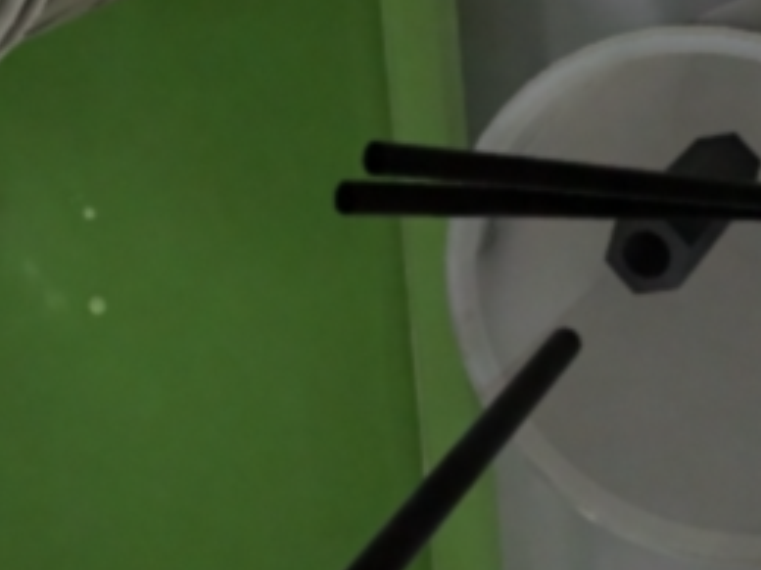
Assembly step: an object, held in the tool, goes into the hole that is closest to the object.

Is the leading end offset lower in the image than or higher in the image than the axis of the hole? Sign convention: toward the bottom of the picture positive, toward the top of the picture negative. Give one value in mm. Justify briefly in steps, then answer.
Leading end at [565, 342], hole at [646, 254]
Gap along the axis ≈ 35.1 mm
Pushed straight in, it lands at [646, 253]
Its miss has a component of 0.8 px toward the top of the picture
Scale that way ≈ 6.39 px/mm
Offset = 0.8 / 6.39 = 0.1 mm
Answer: -0.1
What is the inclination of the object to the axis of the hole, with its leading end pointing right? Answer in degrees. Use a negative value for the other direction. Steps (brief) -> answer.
Leading end at [565, 342]
50 mm back along its center line: [417, 520]
If it were straight, that would be at [391, 535]
The difference has a component of 25.8 px right
At about 9.48 px/mm, that's 25.8 / 9.48 = 2.7 mm
Its back end leans asin(2.7 / 50) = 3° that way, so its leading end points left
Answer: -3
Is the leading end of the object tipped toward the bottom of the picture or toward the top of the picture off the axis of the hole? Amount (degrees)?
Down, 2°
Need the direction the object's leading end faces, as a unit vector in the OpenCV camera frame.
[0.31, -0.17, 0.94]
